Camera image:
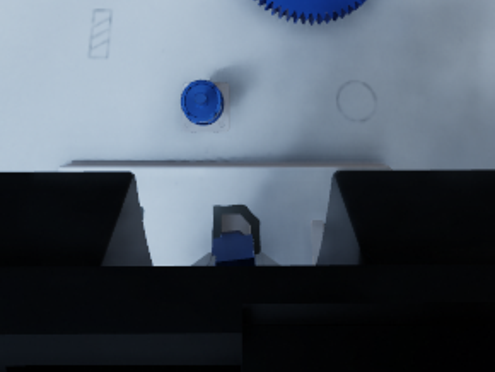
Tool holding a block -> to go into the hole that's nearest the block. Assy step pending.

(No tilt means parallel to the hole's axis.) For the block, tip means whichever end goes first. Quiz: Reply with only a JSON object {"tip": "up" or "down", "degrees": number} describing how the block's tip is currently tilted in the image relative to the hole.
{"tip": "up", "degrees": 12.4}

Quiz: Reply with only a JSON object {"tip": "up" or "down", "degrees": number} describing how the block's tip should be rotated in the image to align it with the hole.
{"tip": "down", "degrees": 12.4}

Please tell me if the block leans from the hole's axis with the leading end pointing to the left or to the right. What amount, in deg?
Can't tell exactly from this view: probably between 24.0 degrees left and 7.0 degrees right. I'd look again from closer, or from another side.

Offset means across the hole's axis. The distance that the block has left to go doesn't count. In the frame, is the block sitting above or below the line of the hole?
Below

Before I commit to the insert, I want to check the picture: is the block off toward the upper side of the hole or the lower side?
It's off toward the lower side in the picture.
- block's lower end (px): [236, 258]
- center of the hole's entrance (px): [236, 245]
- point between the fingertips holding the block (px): [233, 266]
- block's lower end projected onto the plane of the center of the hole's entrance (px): [236, 255]
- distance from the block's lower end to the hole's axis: 3 mm
